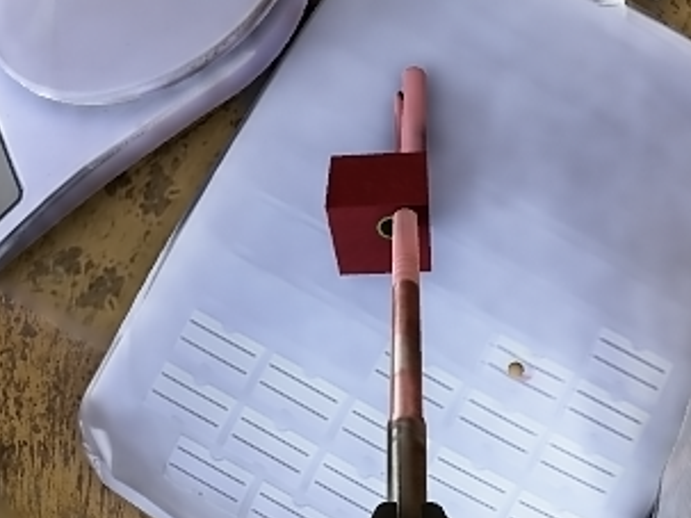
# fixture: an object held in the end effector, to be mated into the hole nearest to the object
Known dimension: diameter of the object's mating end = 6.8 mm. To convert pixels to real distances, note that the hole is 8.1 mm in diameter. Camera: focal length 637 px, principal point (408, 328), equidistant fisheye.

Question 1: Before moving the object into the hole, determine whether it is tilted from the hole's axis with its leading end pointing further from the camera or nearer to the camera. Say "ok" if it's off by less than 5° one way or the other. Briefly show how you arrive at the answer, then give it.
Leading end at (405, 216)
50 mm back along its center line: (405, 345)
If it were straight, that would be at (405, 369)
The difference has a component of 20.7 px nearer to the camera
At about 2.22 px/mm, that's 20.7 / 2.22 = 9.3 mm
Its back end leans asin(9.3 / 50) = 11° that way, so its leading end points further from the camera
Final answer: Further
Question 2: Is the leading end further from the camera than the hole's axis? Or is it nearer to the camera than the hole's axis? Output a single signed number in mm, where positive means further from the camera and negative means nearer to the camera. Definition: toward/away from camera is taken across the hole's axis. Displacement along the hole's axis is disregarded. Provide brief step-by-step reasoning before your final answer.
Leading end at (405, 216), hole at (393, 227)
Gap along the axis ≈ 1.4 mm
Pushed straight in, it lands at (405, 212)
Its miss has a component of 15.1 px nearer to the camera
Scale that way ≈ 2.37 px/mm
Offset = 15.1 / 2.37 = 6.4 mm
Final answer: -6.4
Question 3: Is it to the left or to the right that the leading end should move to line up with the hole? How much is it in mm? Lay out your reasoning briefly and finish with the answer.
Leading end at (405, 216), hole at (393, 227)
Gap along the axis ≈ 1.4 mm
Pushed straight in, it lands at (405, 212)
Its miss has a component of 11.4 px to the right
Scale that way ≈ 3.46 px/mm
Offset = 11.4 / 3.46 = 3.3 mm
Final answer: 3.3 mm left
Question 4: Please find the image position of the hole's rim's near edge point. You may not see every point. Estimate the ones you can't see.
(393, 218)
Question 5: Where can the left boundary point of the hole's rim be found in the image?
(379, 227)
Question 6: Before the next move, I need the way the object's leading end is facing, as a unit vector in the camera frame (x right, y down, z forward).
[-0.01, -0.71, 0.70]
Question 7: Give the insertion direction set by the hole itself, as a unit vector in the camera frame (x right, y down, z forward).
[0.00, -0.83, 0.55]
